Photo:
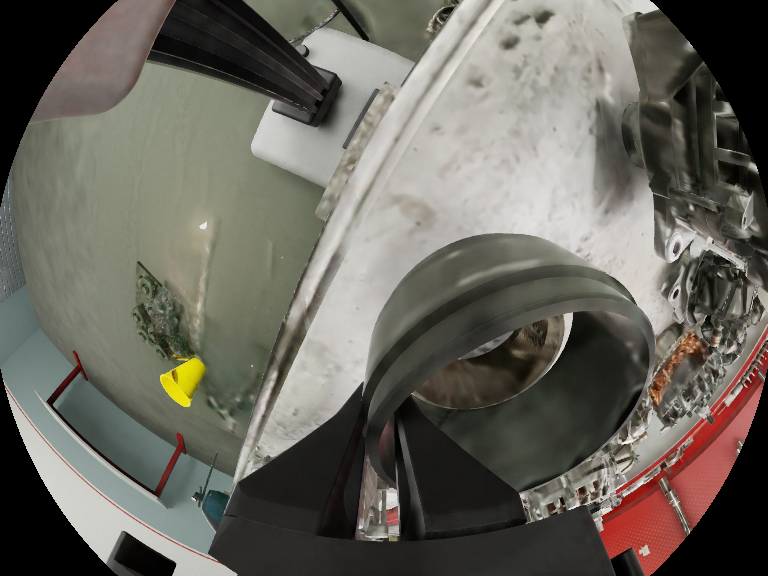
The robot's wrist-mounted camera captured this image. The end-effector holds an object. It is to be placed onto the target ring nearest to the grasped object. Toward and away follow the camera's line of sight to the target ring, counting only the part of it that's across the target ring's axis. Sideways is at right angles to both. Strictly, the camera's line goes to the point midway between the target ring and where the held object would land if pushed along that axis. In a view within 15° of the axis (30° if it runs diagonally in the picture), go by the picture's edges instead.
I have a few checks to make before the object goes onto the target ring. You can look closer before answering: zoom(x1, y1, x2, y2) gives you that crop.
zoom(230, 140, 630, 540)
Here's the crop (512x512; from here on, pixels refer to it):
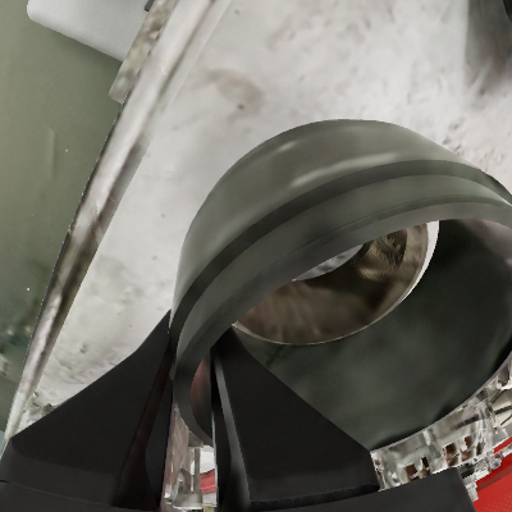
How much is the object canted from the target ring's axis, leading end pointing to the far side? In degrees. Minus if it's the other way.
3.8
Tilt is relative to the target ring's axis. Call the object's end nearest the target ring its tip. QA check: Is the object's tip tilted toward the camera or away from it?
The tip is tilted 3.8° away from the camera.
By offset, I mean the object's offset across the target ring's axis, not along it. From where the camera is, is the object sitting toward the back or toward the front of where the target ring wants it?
front
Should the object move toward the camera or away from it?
away
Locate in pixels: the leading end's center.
[329, 259]
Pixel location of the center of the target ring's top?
[329, 279]
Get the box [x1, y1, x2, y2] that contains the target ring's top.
[214, 174, 429, 348]
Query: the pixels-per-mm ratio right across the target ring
2.0
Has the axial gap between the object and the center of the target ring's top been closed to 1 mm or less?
No
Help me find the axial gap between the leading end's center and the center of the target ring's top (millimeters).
14.1 mm
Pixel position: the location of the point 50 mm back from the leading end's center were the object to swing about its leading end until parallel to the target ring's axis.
[368, 357]
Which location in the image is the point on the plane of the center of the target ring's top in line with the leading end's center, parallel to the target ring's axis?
[320, 239]
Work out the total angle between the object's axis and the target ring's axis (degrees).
3.9°
